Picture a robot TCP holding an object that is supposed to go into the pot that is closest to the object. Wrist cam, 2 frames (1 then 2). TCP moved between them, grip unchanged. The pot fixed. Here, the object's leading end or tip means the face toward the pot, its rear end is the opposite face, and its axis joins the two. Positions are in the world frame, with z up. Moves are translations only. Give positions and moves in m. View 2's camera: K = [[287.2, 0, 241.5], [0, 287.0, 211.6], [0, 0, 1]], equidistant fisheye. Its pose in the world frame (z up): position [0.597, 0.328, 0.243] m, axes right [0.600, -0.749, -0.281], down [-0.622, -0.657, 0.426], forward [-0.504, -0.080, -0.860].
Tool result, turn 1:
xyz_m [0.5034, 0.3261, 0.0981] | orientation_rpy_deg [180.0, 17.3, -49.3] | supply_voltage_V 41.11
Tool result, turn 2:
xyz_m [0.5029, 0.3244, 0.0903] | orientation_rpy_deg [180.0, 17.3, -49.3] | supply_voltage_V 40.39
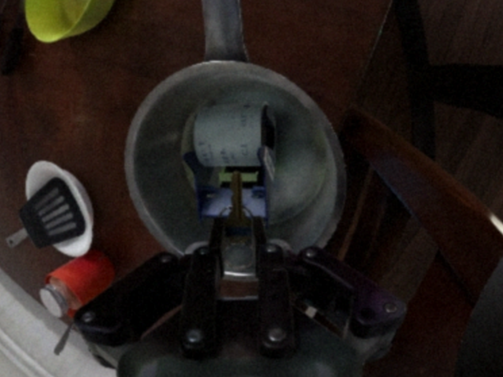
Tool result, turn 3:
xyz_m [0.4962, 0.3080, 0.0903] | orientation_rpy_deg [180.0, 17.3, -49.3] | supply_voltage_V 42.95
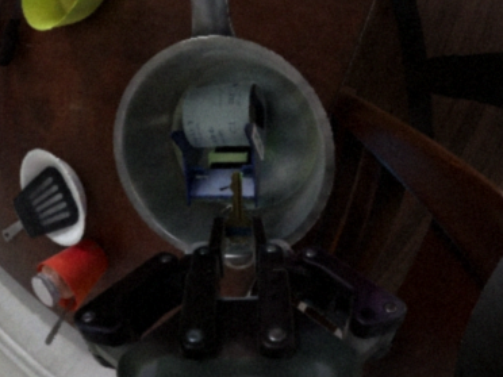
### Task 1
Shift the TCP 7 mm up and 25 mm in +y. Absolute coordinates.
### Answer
[0.4962, 0.3330, 0.0973]
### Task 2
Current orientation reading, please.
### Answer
[180.0, 17.3, -49.3]
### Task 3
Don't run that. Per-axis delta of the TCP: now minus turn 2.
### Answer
[-0.0067, -0.0164, 0.0000]
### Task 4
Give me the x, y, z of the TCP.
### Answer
[0.4962, 0.3080, 0.0903]
